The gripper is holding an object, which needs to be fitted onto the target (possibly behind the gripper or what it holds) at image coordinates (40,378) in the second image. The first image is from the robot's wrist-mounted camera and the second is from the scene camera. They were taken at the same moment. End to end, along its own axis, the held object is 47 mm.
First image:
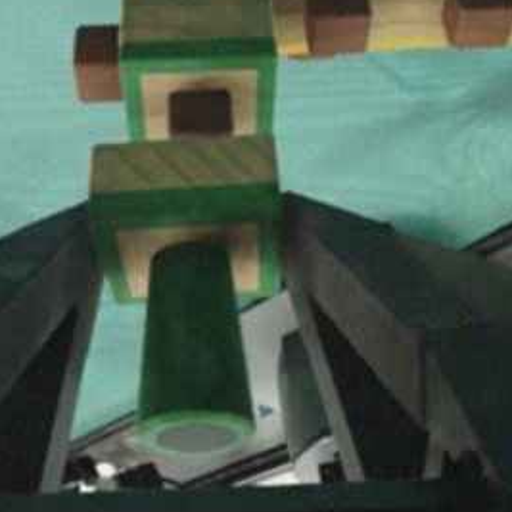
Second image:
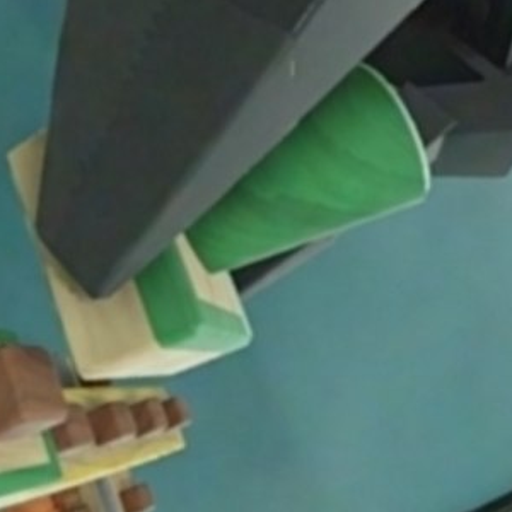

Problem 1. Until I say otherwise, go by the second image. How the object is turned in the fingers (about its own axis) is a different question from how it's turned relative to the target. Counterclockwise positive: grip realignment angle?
-2°
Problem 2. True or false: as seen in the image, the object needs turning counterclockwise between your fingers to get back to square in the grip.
False
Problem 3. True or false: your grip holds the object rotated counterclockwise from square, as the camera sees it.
True
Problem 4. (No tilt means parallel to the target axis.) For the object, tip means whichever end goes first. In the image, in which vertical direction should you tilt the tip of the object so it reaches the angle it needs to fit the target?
Down
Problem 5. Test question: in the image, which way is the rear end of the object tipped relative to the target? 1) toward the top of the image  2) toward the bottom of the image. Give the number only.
2
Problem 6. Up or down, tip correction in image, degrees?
Down 4°
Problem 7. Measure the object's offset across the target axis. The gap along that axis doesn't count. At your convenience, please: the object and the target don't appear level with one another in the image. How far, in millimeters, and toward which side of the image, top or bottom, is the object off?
Toward the top, 9.7 mm
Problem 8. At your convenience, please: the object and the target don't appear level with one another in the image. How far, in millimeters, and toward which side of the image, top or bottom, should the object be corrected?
Toward the bottom, 9.7 mm
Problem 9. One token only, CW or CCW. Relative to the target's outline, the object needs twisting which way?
CW
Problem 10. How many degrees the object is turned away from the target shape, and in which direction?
2° counterclockwise
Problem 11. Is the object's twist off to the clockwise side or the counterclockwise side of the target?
counterclockwise
